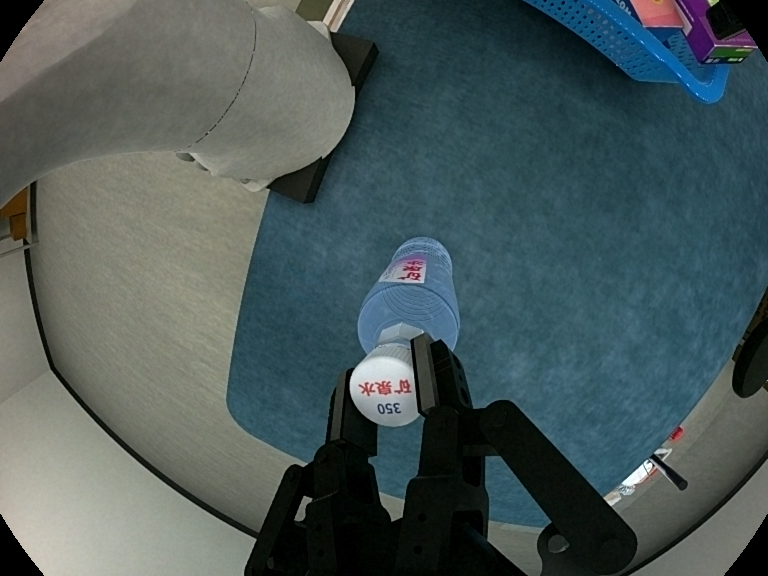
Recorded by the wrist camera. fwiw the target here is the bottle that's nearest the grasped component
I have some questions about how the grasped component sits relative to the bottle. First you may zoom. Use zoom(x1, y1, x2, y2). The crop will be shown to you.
zoom(360, 310, 480, 430)
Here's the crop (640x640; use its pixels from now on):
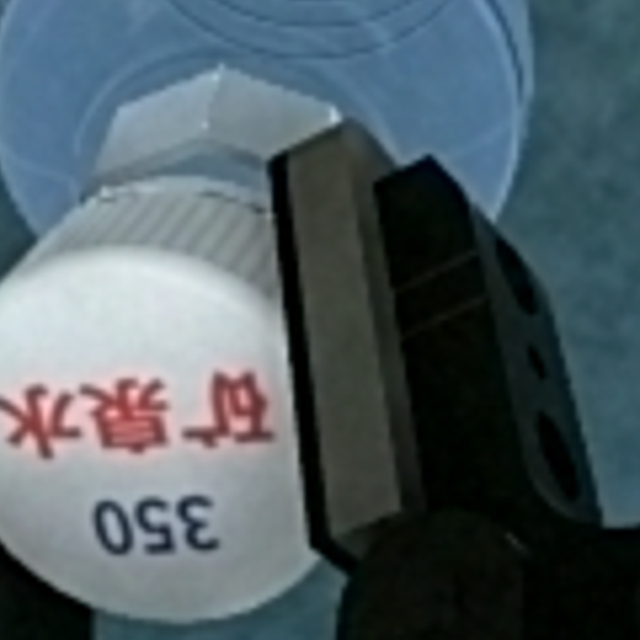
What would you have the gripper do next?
Swing the grasped component's tail end 10° right and 9° farther from the camera, pivoting on its leading end. Shift the grasped component 0.45 cm closer to the camera. Then push it straight on.
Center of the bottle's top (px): (213, 278)
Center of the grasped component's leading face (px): (198, 359)
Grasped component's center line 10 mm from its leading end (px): (163, 411)
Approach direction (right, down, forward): [0.17, -0.33, 0.93]
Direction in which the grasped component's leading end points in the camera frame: [0.31, -0.15, 0.94]
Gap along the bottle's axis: 0.59 cm
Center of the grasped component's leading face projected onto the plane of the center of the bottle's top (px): (207, 321)
